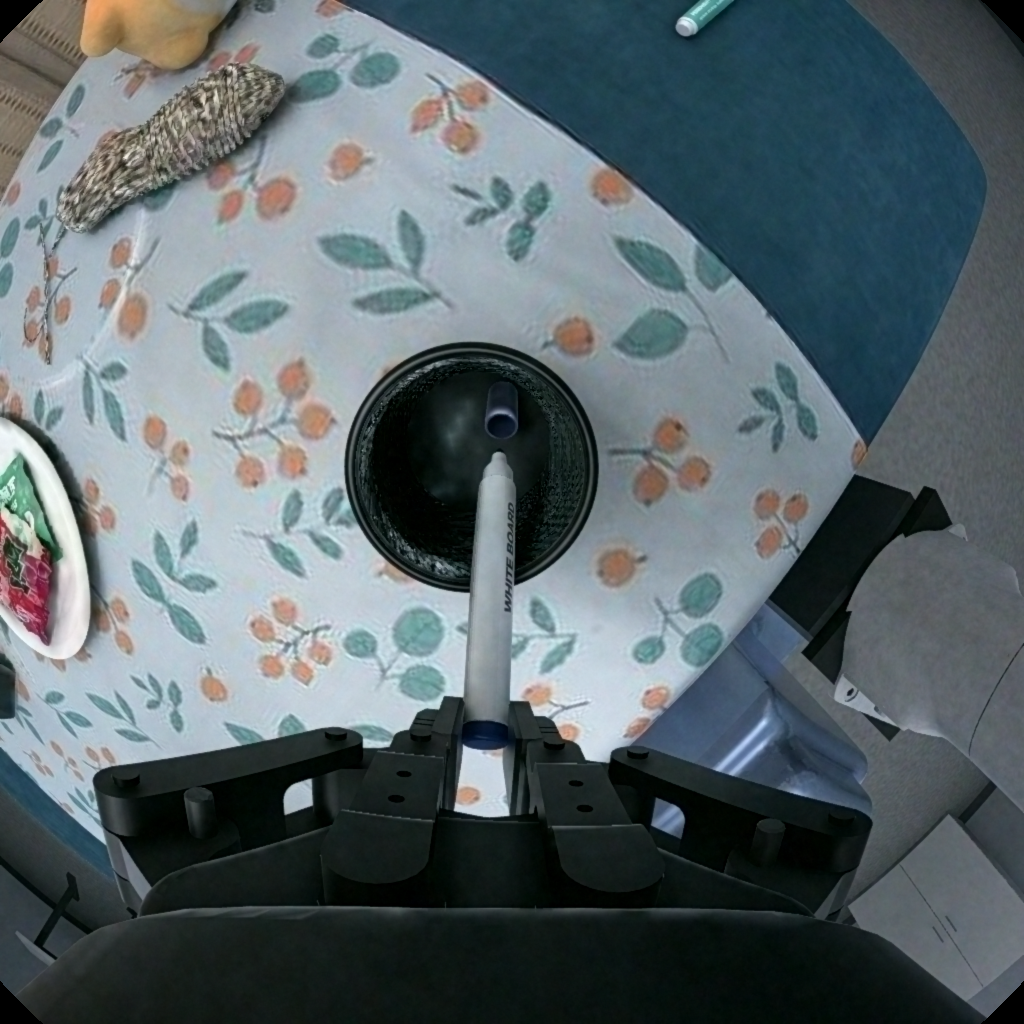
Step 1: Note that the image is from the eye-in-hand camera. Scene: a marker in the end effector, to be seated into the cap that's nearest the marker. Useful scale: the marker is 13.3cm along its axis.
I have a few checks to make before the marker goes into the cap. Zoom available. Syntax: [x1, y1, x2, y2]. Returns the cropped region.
[440, 390, 550, 500]
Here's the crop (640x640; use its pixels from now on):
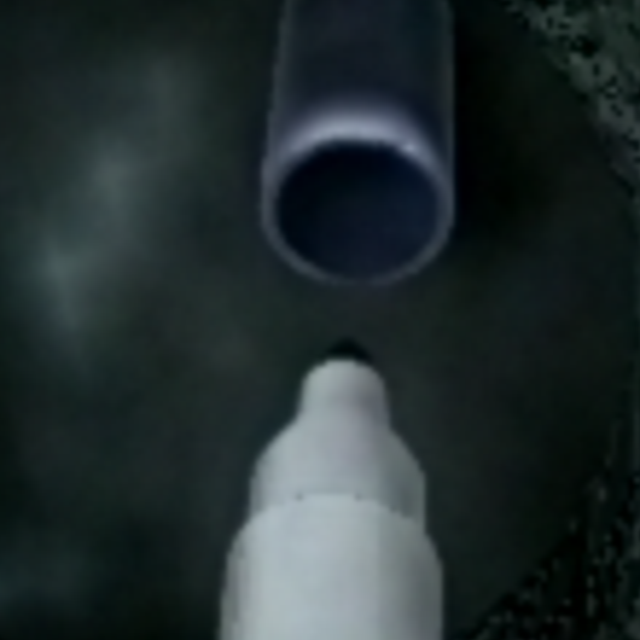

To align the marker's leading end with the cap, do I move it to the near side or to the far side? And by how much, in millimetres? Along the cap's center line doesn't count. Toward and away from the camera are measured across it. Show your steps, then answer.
Leading end at (346, 345), cap at (356, 212)
Gap along the axis ≈ 15.2 mm
Pushed straight in, it lands at (352, 229)
Its miss has a component of 17.1 px to the far side
Scale that way ≈ 9.65 px/mm
Offset = 17.1 / 9.65 = 1.8 mm
=> 1.8 mm to the near side
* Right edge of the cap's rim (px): (439, 217)
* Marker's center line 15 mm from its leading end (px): (339, 470)
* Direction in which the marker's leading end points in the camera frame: [0.02, -0.72, 0.69]
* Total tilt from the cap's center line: 0°
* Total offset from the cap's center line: 1.8 mm
